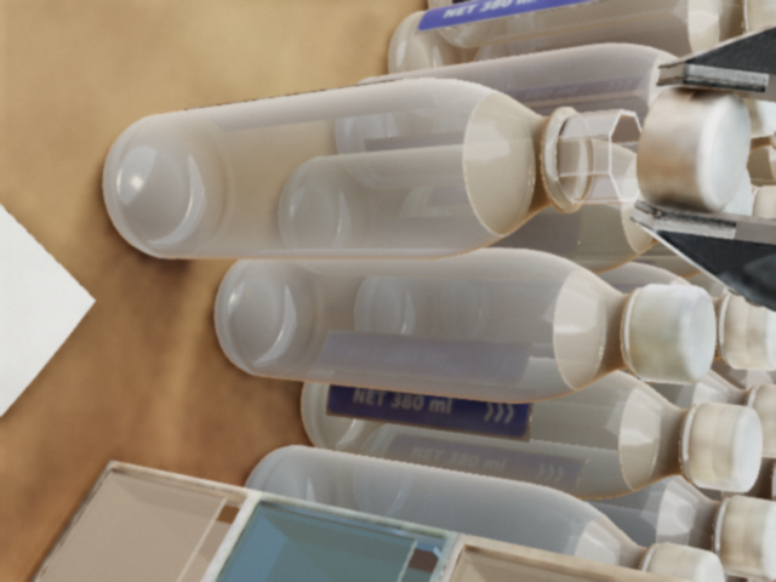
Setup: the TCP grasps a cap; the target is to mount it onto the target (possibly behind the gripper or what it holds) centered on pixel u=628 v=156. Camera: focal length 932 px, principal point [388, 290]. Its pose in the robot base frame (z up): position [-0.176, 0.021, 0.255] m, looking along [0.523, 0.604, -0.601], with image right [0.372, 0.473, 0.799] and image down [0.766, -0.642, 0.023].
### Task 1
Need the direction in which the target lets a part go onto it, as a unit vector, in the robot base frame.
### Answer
[0.00, 0.00, -1.00]
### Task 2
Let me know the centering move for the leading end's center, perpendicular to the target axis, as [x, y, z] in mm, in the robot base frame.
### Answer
[-0.1, -3.8, 0.0]
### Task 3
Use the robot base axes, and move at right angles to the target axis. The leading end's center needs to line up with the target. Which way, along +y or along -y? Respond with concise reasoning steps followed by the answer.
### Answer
Move down in the image ≈ 1.9 mm, along [0.85, -0.52, 0.00]
Move farther from the camera ≈ -3.3 mm, along [0.52, 0.85, 0.00]
y: 1.9 × -0.52 + -3.3 × 0.85 = -3.8 mm
Answer: -y
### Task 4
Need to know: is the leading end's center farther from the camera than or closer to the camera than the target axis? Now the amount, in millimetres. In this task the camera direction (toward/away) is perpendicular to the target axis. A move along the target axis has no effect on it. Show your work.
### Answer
Leading end at [663, 146], target at [628, 156]
Gap along the axis ≈ 8.9 mm
Pushed straight on, it lands at [632, 149]
Its miss has a component of 4.7 px farther from the camera
Scale that way ≈ 1.43 px/mm
Offset = 4.7 / 1.43 = 3.3 mm
Answer: farther, 3.3 mm
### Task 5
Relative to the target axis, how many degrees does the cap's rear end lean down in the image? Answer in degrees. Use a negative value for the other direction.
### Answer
11
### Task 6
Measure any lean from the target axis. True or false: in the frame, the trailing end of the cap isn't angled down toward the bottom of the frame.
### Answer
False
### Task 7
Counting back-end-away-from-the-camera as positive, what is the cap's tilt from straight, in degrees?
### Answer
-4 degrees
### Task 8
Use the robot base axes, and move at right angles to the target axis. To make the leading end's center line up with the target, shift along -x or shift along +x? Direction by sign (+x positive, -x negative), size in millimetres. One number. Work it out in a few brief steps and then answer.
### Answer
Move down in the image ≈ 1.9 mm, along [0.85, -0.52, 0.00]
Move farther from the camera ≈ -3.3 mm, along [0.52, 0.85, 0.00]
x: 1.9 × 0.85 + -3.3 × 0.52 = -0.1 mm
Answer: -0.1
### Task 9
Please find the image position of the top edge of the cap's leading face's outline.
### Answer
[672, 85]
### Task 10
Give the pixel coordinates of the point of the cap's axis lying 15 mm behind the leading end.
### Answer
[718, 153]
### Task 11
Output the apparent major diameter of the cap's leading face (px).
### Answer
122 px
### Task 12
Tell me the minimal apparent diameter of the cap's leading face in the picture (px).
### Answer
50 px
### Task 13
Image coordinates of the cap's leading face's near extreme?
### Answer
[636, 147]
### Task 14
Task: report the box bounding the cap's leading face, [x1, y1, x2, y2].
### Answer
[635, 86, 689, 205]
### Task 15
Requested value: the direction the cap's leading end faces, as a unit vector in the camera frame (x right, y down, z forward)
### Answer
[-0.75, -0.22, 0.62]
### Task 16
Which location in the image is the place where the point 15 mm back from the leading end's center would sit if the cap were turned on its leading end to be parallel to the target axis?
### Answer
[720, 142]
